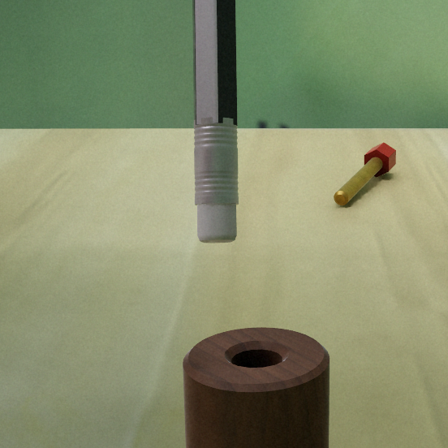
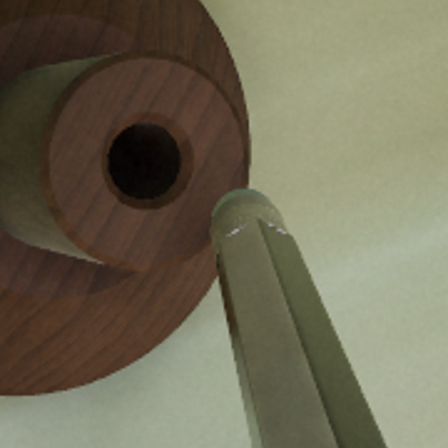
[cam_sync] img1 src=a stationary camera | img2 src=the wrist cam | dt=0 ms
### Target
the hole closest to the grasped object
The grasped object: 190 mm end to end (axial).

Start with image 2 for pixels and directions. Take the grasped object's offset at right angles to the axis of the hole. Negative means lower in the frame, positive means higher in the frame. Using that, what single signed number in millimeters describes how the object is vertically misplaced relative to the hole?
-5.3 mm
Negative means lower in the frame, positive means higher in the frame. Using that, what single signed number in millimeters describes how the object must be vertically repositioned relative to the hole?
+5.3 mm
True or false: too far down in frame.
True
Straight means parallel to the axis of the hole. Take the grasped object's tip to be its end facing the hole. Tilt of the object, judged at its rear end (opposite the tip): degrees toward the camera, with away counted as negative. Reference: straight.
18°
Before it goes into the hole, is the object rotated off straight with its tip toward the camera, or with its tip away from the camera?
It's rotated with its tip away from the camera.
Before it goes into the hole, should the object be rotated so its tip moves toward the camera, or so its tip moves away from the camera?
It should be rotated so its tip moves toward the camera.
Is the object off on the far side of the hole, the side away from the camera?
Yes
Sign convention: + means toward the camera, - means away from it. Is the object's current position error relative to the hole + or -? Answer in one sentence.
The error is -.
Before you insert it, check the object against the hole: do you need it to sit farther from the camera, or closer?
Closer
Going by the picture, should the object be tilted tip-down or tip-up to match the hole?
tip-down
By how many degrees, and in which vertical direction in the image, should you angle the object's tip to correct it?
10° down
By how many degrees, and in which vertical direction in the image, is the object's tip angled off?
10° up
